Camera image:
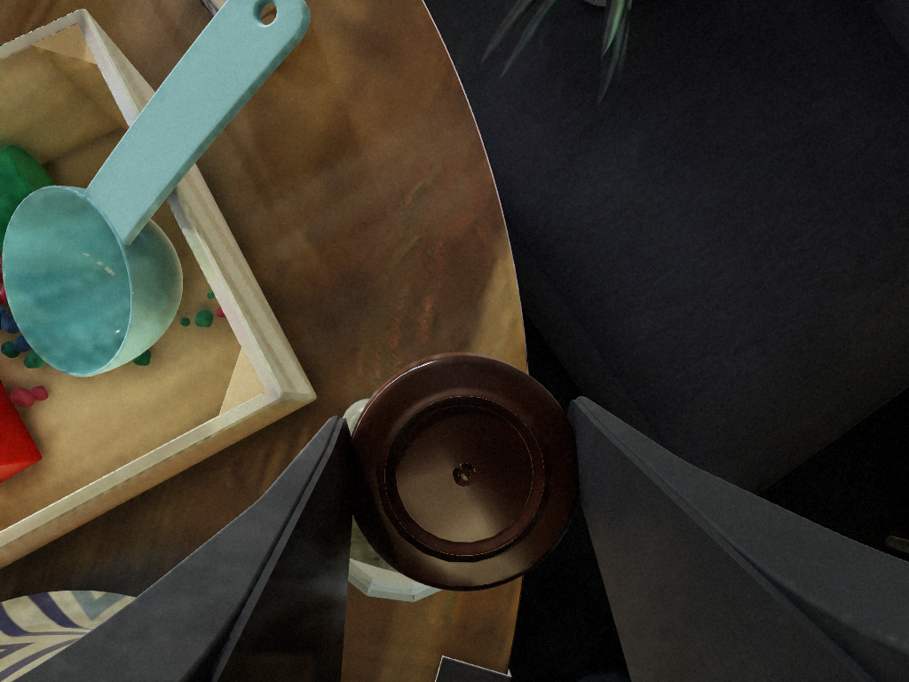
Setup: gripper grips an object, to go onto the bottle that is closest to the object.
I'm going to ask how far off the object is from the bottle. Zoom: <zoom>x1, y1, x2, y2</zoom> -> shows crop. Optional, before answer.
<zoom>260, 190, 680, 610</zoom>
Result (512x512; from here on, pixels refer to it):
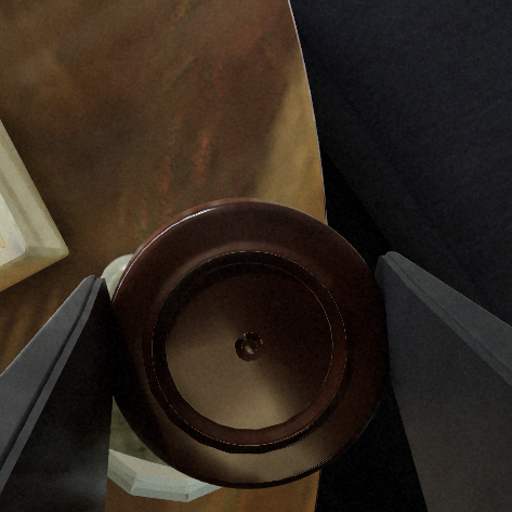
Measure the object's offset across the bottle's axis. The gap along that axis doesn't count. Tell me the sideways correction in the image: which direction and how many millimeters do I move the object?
Left, 11.7 mm
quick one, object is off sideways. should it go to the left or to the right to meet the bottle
to the left
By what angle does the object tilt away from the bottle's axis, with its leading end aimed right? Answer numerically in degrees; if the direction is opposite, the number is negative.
0
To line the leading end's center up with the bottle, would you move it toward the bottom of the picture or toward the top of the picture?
down
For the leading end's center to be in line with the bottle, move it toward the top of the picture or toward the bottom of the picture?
down
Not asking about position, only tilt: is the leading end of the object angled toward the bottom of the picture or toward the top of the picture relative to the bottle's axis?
up
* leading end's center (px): (244, 331)
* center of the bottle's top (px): (174, 390)
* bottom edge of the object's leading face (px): (243, 464)
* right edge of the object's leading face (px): (377, 330)
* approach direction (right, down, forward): [-0.06, 0.10, 0.99]
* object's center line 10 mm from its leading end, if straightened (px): (248, 336)
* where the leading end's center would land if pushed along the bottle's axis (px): (240, 325)
